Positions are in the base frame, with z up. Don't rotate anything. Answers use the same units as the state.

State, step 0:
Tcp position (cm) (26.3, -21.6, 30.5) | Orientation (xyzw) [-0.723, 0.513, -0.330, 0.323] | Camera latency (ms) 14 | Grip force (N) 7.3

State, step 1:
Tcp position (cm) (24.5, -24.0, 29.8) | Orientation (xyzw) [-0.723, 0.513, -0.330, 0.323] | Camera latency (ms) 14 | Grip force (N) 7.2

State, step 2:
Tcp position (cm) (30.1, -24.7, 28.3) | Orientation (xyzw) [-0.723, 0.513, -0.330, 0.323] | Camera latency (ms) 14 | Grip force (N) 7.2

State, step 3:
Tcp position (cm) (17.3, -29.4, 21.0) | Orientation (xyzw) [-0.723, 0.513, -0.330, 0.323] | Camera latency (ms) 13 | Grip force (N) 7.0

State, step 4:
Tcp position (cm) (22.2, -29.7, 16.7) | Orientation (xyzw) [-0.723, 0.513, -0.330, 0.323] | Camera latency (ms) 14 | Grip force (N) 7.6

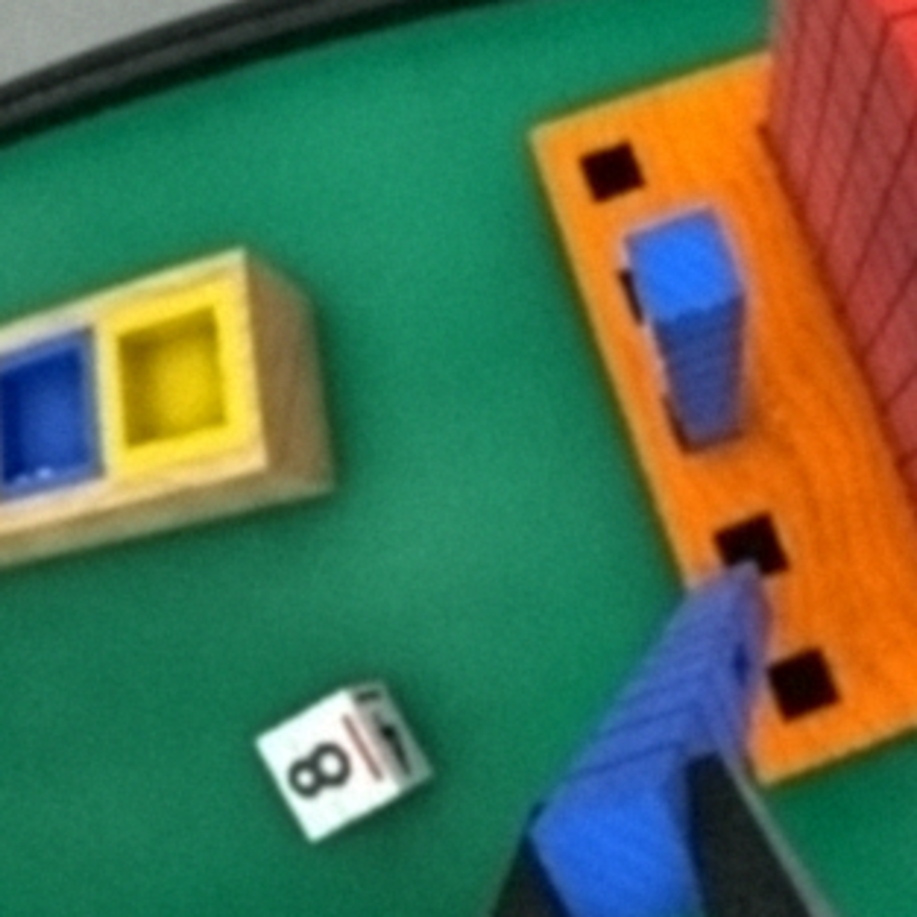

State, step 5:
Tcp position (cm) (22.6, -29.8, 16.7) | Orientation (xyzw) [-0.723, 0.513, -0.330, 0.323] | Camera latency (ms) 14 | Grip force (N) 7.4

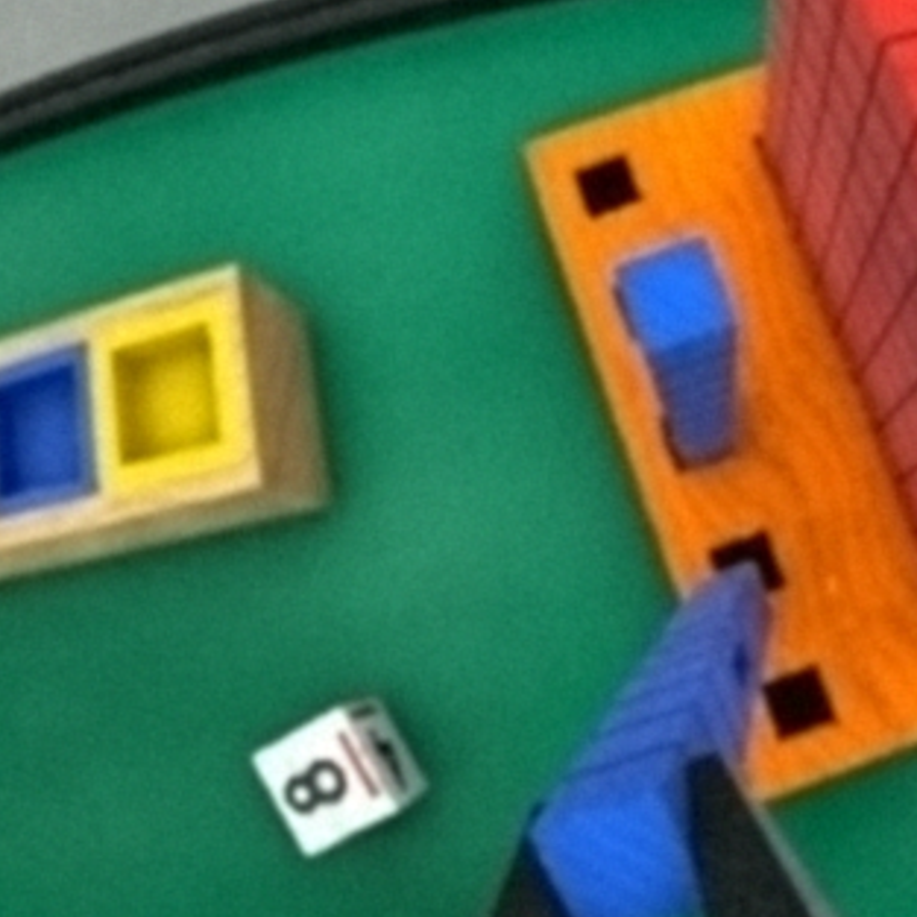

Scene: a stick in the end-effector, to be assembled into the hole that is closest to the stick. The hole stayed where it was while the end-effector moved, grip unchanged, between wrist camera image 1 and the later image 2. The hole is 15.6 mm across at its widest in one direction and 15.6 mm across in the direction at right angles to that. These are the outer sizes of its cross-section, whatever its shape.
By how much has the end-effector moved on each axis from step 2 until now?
(-7.5, -5.1, -11.6)
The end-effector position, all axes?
(22.6, -29.8, 16.7)
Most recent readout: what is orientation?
[-0.723, 0.513, -0.330, 0.323]
